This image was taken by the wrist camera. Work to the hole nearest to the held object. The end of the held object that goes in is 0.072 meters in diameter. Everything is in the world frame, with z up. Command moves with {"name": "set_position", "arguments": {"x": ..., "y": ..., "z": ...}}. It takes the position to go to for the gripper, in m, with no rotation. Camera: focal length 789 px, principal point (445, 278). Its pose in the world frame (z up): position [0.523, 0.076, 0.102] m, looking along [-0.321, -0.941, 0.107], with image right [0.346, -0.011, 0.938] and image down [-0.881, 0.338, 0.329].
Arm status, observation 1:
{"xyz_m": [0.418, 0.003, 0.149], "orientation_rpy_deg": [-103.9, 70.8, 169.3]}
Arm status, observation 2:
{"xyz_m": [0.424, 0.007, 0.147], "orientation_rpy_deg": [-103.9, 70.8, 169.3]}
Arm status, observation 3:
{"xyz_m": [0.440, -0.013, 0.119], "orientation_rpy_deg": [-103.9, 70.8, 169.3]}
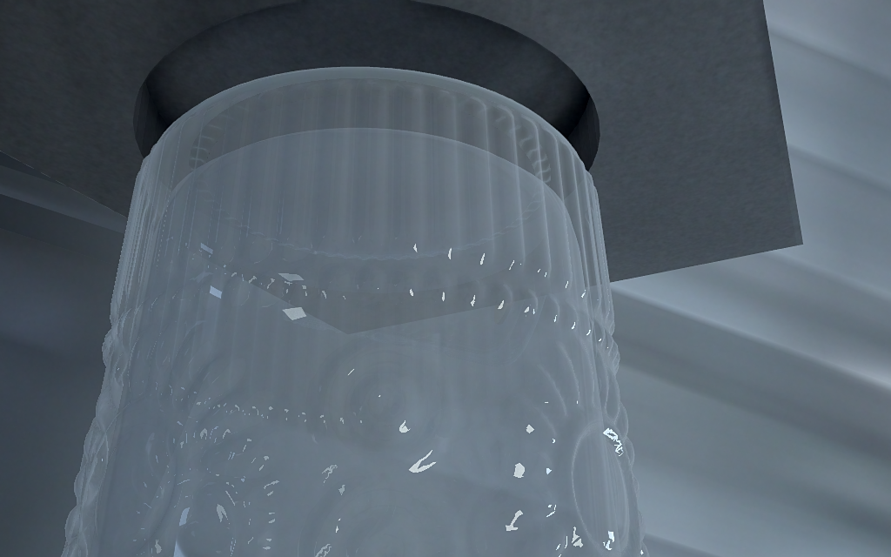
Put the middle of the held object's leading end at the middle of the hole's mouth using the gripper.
{"name": "set_position", "arguments": {"x": 0.444, "y": -0.013, "z": 0.117}}

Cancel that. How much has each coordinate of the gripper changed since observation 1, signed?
[0.022, -0.016, -0.030]

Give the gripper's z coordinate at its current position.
0.119
